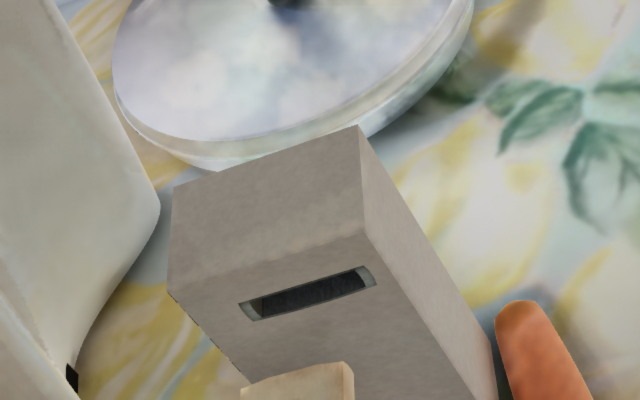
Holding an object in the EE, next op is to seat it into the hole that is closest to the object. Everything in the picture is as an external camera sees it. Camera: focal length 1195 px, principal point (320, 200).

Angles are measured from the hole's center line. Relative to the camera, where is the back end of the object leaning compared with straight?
Toward the camera
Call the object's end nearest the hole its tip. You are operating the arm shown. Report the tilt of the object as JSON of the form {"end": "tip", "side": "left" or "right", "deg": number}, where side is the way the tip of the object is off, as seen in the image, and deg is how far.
{"end": "tip", "side": "right", "deg": 2}
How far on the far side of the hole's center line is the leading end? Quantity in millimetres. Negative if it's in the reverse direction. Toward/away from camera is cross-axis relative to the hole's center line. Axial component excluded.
4
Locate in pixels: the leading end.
(296, 376)
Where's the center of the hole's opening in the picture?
(307, 295)
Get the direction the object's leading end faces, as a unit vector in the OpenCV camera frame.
[0.00, -0.72, 0.69]
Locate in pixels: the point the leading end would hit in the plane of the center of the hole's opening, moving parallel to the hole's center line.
(294, 305)
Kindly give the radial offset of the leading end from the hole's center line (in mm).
5
